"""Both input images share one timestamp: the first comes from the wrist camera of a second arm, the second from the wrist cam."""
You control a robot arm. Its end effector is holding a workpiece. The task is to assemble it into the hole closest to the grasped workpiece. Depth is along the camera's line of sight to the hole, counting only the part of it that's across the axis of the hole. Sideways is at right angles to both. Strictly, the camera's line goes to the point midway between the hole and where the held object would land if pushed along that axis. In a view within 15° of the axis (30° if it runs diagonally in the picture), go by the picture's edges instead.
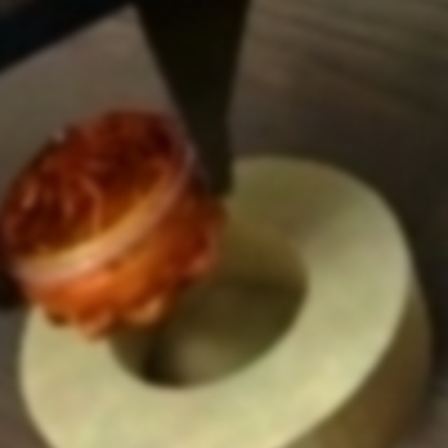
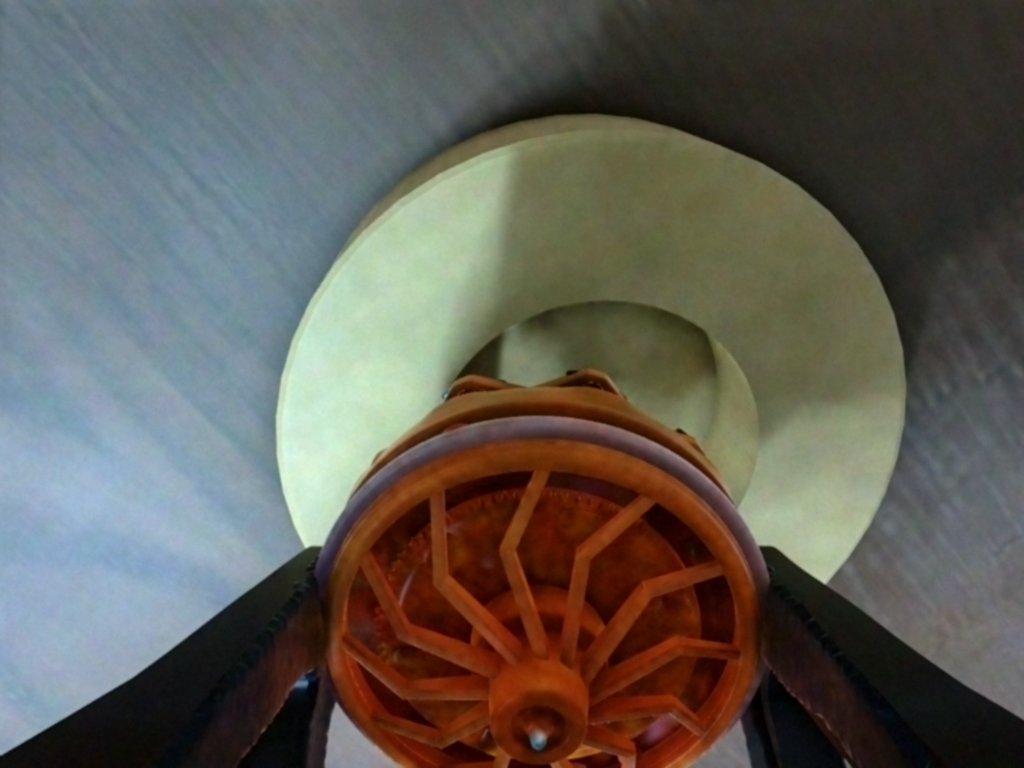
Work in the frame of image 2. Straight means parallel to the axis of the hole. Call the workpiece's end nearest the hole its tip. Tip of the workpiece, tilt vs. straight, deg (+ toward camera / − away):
-4.7°
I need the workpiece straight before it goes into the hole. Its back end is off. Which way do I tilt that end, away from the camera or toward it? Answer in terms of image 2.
Away from the camera.
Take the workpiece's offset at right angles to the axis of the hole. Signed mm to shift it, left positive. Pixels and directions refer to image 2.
-10.8 mm
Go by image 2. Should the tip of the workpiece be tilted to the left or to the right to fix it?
The tip should be tilted to the left.
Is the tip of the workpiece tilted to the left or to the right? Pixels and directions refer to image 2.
The tip is tilted to the right.
